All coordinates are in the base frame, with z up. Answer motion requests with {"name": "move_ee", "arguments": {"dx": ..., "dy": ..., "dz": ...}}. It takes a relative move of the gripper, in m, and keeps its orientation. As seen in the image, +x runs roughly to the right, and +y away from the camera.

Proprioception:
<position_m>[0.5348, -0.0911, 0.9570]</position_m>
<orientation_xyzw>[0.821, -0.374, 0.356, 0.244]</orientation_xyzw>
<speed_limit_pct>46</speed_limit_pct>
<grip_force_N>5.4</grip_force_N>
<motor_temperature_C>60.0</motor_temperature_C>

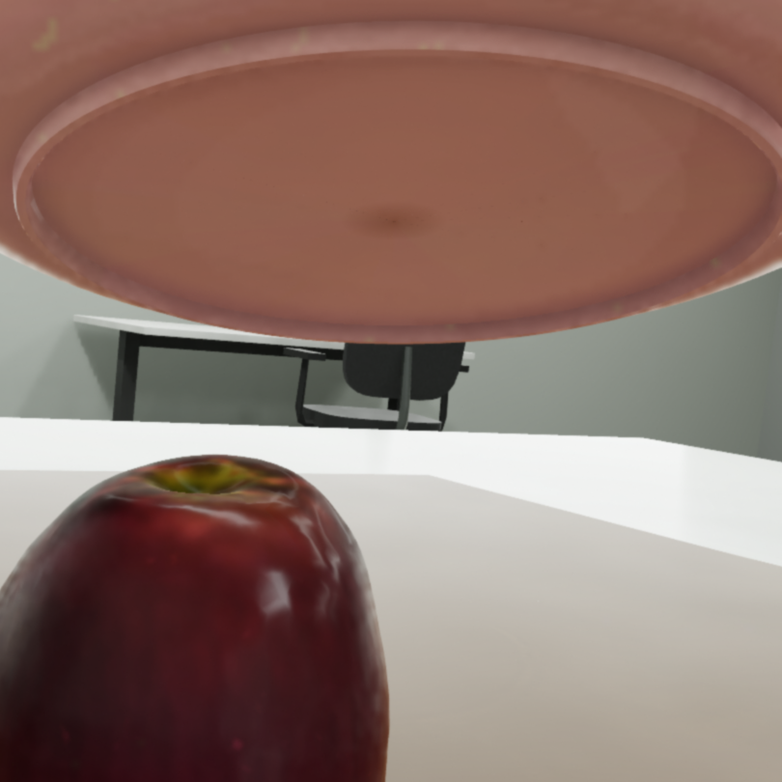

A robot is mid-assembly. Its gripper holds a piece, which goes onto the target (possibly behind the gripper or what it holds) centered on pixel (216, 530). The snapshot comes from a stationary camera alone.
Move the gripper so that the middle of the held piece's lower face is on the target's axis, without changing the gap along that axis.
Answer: {"name": "move_ee", "arguments": {"dx": -0.0244, "dy": -0.0023, "dz": 0.0000}}
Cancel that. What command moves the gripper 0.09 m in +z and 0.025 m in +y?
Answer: {"name": "move_ee", "arguments": {"dx": 0.0000, "dy": 0.0250, "dz": 0.0900}}
